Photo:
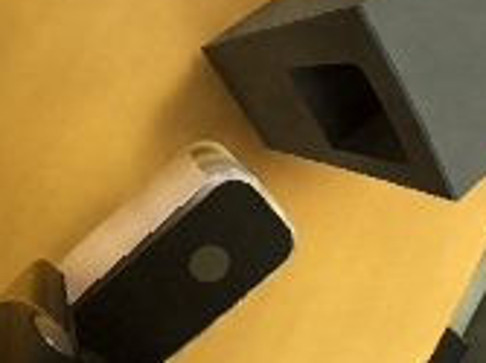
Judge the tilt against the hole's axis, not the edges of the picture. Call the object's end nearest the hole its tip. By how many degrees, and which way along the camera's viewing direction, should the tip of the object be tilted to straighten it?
11° away from the camera
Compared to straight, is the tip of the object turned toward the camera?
Yes
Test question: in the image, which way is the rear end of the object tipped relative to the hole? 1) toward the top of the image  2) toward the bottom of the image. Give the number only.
2
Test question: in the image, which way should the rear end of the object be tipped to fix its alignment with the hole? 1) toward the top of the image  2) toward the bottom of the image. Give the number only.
1
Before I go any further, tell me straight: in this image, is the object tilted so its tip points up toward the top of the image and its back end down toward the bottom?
Yes
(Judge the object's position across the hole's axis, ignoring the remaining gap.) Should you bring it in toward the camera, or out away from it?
Out away from it
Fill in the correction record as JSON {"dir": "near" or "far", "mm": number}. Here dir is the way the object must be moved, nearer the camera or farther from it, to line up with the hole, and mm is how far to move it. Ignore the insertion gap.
{"dir": "far", "mm": 2.3}
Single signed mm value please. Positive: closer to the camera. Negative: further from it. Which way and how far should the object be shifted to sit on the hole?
-2.3
